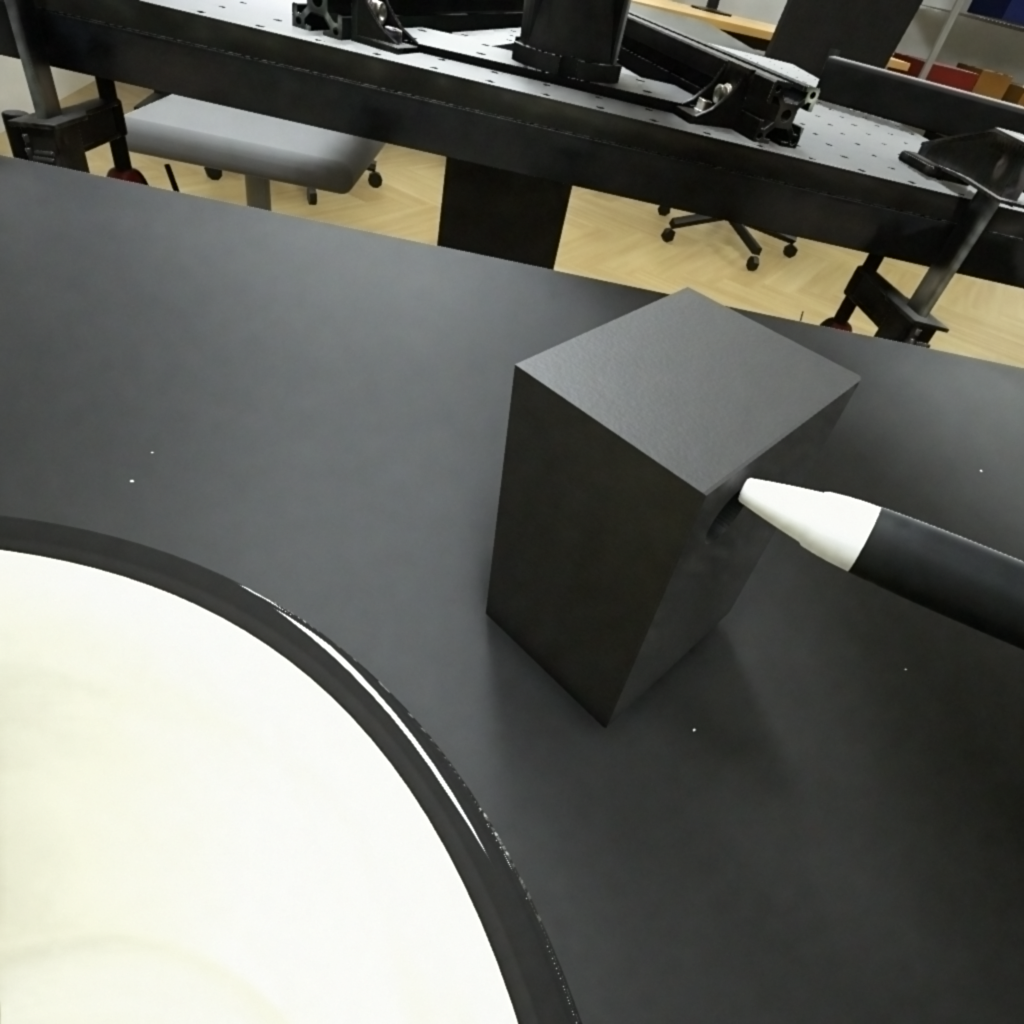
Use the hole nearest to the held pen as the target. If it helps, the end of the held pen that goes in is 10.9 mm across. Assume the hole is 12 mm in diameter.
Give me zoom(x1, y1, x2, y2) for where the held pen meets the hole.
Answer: zoom(600, 390, 930, 720)
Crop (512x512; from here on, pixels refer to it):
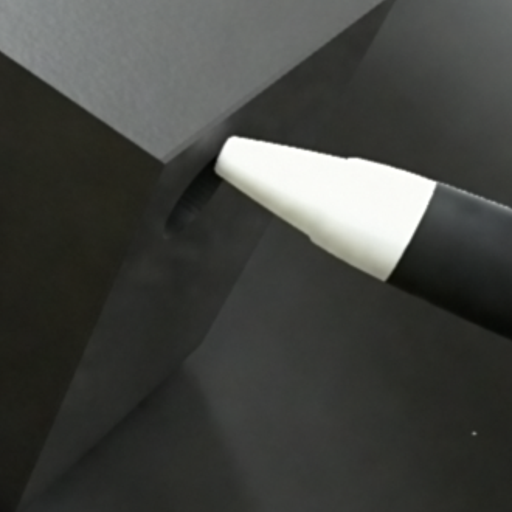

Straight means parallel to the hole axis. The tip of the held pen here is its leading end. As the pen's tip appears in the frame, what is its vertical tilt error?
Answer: Tip tilted down

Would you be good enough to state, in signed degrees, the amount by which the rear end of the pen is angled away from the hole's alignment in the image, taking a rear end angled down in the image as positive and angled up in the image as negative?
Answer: -11°

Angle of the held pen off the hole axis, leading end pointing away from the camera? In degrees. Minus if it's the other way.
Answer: -7

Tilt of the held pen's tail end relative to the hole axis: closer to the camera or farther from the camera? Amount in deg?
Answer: 7 degrees farther

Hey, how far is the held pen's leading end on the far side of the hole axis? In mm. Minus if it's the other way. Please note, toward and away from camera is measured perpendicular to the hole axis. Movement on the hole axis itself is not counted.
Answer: -8.2

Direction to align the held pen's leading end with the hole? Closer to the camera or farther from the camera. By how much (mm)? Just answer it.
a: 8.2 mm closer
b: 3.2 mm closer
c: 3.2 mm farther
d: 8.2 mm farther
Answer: d

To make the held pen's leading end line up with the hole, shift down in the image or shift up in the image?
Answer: Down
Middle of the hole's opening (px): [198, 194]
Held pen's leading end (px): [222, 153]
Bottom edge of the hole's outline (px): [165, 238]
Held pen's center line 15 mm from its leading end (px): [373, 217]
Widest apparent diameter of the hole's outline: 112 px
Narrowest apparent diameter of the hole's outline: 26 px
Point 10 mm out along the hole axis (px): [278, 248]
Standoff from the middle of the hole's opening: 1.4 mm
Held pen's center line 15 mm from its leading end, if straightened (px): [356, 242]
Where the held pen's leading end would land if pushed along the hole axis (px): [211, 146]
